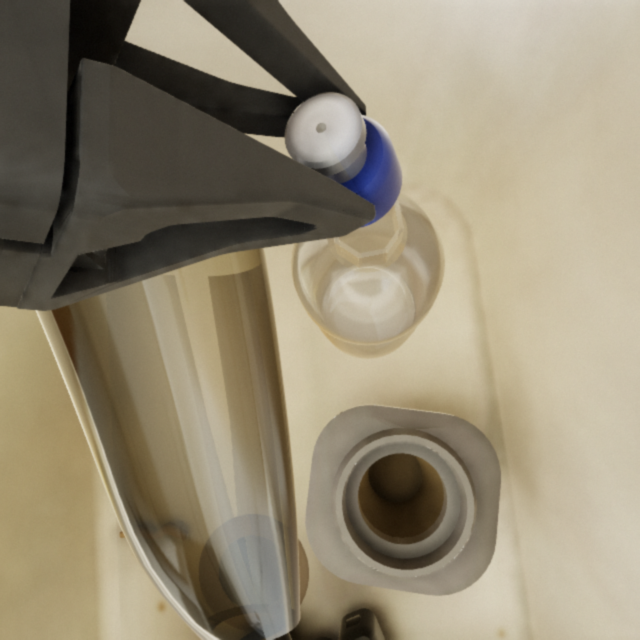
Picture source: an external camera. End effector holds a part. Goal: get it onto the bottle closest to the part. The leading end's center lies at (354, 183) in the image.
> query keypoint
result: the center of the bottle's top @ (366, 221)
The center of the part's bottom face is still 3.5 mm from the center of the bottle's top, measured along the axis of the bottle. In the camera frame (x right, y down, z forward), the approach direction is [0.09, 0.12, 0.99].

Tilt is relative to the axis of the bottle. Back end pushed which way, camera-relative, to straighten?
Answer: Toward the camera.
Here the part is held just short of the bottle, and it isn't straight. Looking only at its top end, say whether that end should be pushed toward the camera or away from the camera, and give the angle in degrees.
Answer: Toward the camera, 4°
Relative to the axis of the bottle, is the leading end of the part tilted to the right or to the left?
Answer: Right
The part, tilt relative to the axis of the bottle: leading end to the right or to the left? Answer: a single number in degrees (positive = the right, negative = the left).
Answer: +13
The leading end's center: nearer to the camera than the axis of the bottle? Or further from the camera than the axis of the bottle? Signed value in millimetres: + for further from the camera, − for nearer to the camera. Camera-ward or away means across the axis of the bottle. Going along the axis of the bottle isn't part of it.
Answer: +10.2
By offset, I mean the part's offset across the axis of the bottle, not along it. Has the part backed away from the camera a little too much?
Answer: Yes
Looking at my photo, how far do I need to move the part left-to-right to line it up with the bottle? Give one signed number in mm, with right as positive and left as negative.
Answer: +2.9 mm
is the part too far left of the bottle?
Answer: yes
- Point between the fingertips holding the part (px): (357, 171)
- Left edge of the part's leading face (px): (309, 190)
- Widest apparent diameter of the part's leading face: 97 px
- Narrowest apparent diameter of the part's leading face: 85 px
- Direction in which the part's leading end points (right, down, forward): [0.31, 0.17, 0.93]
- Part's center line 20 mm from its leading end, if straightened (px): (352, 151)
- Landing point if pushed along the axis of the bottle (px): (355, 187)
